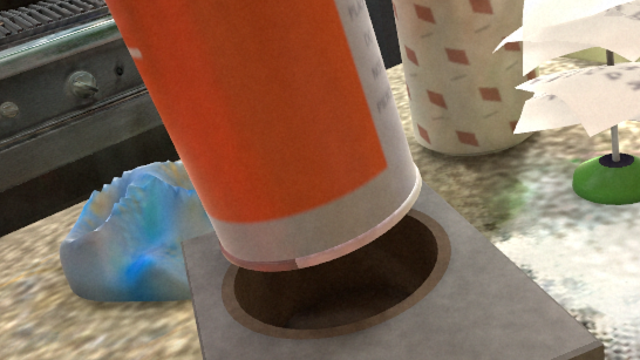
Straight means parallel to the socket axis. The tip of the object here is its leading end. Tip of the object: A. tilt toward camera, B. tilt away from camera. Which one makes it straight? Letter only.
B

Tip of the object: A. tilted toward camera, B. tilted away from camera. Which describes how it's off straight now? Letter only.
A

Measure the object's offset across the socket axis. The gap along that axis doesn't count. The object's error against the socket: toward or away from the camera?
Away

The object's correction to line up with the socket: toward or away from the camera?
Toward

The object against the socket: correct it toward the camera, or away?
toward the camera

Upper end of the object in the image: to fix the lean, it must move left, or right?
right
